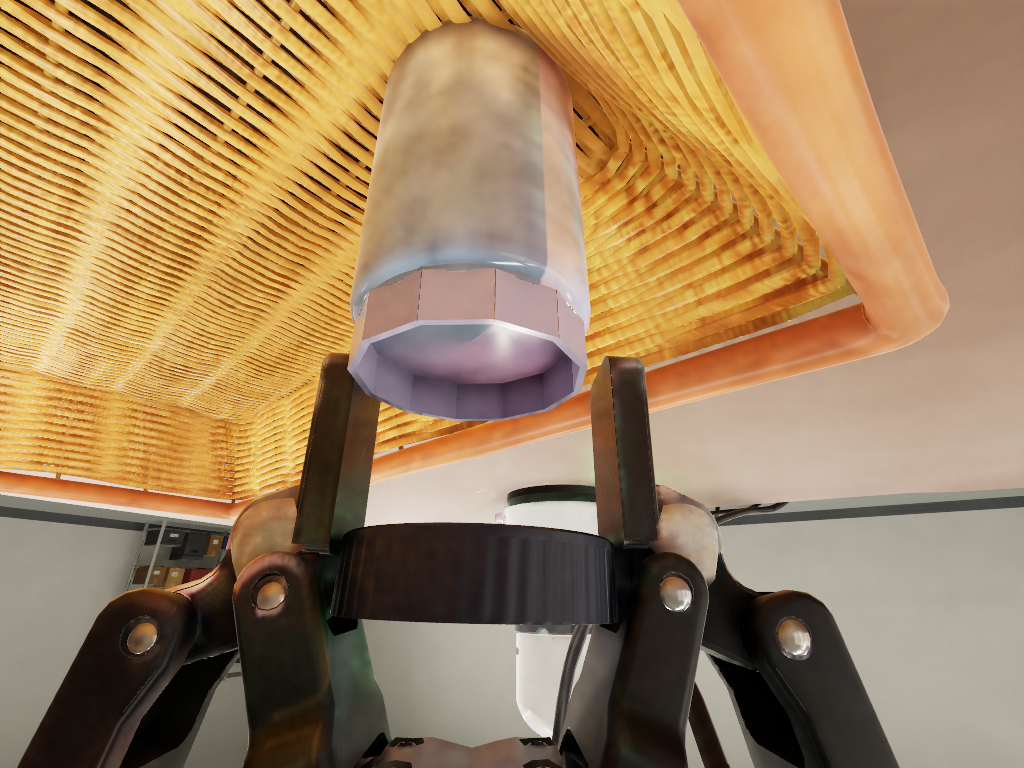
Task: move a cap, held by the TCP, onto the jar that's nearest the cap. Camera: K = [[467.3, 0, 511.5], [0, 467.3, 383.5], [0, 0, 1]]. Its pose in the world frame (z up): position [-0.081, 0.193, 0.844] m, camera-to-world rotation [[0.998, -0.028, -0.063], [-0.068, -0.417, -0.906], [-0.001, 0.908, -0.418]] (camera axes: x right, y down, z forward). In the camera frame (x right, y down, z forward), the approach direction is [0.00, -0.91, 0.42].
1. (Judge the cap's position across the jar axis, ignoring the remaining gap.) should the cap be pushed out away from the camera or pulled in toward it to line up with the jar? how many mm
pulled in toward the camera, 14.3 mm

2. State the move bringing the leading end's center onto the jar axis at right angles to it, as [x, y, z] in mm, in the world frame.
[-0.9, 14.6, 0.0]

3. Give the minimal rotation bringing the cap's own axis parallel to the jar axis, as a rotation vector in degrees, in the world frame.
[0, 1, 0]

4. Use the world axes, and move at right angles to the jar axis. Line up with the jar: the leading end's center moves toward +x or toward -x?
-x

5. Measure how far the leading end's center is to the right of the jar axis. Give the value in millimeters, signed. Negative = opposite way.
3.1

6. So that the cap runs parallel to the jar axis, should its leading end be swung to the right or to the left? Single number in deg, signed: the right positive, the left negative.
-1

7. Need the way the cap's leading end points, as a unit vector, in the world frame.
[0.02, 0.00, -1.00]

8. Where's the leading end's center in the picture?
[480, 541]

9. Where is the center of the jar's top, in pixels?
[470, 381]

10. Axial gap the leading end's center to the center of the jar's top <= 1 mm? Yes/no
no

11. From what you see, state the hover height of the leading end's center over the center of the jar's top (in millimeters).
28.2 mm

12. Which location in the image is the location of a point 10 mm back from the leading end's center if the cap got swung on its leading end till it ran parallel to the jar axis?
[478, 596]

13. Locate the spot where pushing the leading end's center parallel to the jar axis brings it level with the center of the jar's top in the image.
[484, 409]
